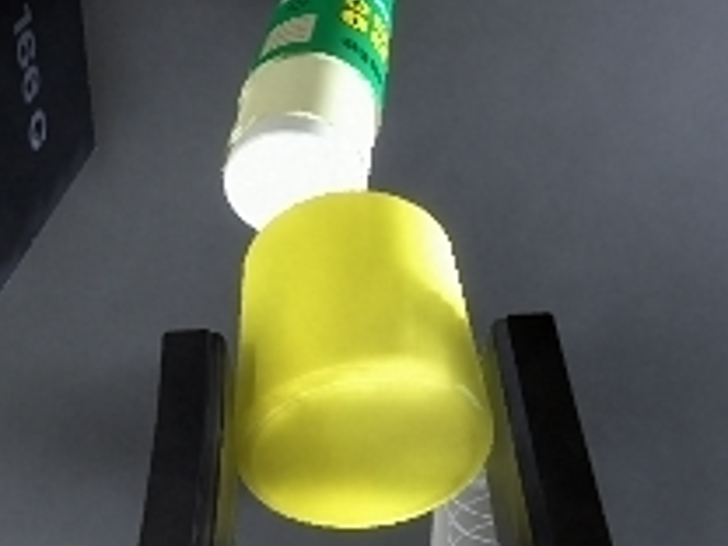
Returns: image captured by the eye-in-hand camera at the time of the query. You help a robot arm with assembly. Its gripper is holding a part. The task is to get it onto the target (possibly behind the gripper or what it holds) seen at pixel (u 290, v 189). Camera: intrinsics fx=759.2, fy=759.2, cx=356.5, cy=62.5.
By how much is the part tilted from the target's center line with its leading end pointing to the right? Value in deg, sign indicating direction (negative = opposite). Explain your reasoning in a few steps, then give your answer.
Leading end at (349, 271)
20 mm back along its center line: (359, 387)
If it were straight, that would be at (334, 387)
The difference has a component of 24.7 px to the right
At about 8.0 px/mm, that's 24.7 / 8.0 = 3.1 mm
Its rear end leans asin(3.1 / 20) = 9° that way, so its leading end points to the left
So: -9
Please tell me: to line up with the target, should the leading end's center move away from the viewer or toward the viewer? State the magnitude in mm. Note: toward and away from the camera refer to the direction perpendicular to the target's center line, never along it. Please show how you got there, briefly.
Leading end at (349, 271), target at (290, 189)
Gap along the axis ≈ 23.8 mm
Pushed straight on, it lands at (361, 174)
Its miss has a component of 28.1 px toward the viewer
Scale that way ≈ 4.49 px/mm
Offset = 28.1 / 4.49 = 6.3 mm
So: Away, 6.3 mm
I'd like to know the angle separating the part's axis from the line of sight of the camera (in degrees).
45 deg
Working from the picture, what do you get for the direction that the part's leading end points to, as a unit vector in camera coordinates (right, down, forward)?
[-0.07, -0.49, 0.87]
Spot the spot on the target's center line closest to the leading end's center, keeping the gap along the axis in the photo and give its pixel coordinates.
(265, 287)
